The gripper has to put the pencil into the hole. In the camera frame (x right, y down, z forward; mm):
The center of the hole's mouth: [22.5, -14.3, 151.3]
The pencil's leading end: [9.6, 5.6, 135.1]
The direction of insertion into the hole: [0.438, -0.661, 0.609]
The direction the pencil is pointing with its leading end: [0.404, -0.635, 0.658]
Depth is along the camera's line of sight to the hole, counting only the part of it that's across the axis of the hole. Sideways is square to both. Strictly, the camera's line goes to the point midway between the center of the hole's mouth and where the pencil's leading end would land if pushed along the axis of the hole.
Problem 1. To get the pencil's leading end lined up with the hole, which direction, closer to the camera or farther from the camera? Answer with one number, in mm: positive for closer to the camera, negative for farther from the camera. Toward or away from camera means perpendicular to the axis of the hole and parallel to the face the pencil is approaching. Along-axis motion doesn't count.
1.6
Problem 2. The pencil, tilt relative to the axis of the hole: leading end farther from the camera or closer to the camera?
farther
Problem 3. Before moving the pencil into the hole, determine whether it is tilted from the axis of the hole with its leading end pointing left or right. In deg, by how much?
left, 1 degree
